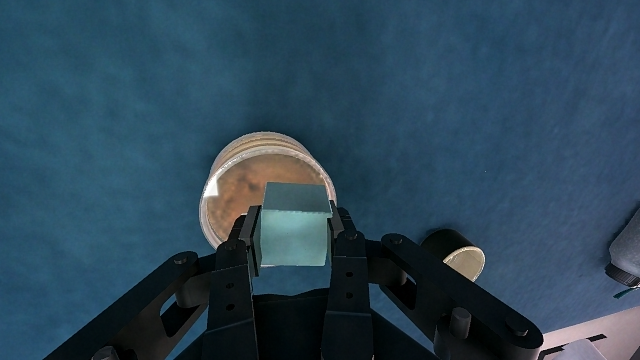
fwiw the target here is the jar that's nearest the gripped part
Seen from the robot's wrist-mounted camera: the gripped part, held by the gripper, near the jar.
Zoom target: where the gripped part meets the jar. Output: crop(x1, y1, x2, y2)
crop(110, 40, 430, 360)
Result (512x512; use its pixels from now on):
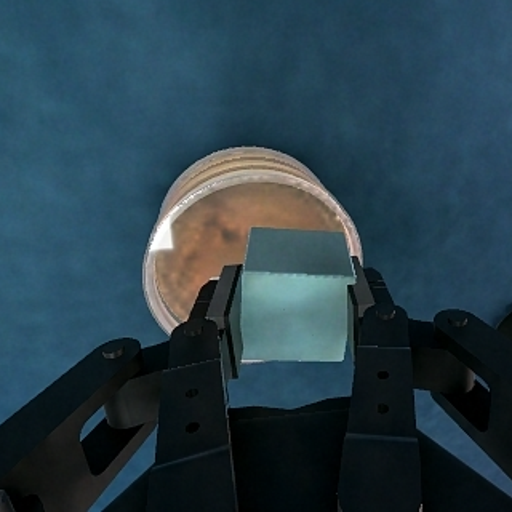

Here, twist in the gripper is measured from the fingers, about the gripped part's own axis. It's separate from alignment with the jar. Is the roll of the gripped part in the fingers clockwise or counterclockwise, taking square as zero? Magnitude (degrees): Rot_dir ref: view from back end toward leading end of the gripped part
Clockwise, 8°

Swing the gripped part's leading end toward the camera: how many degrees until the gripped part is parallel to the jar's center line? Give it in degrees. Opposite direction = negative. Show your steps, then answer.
If it were straight, the gripped part would be seen about 31° from end-on
It's seen about 33° from end-on
Its back end leans 33 - 31 = 2° away from the camera, so its leading end points toward the camera
Answer: -2

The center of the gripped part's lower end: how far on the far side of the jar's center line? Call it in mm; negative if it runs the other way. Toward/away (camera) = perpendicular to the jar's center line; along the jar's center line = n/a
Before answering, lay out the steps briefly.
Leading end at (294, 269), jar at (260, 278)
Gap along the axis ≈ 7.9 mm
Pushed straight on, it lands at (291, 259)
Its miss has a component of 8.8 px toward the camera
Scale that way ≈ 2.13 px/mm
Offset = 8.8 / 2.13 = 4.1 mm
Answer: -4.1

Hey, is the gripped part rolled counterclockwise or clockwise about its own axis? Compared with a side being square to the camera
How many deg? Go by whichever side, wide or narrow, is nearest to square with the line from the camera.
Clockwise, 5°
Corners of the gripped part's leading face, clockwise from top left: (248, 225), (345, 230), (335, 307), (246, 305)
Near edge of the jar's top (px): (228, 177)
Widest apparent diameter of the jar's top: 223 px
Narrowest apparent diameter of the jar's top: 188 px
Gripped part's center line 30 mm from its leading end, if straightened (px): (310, 312)
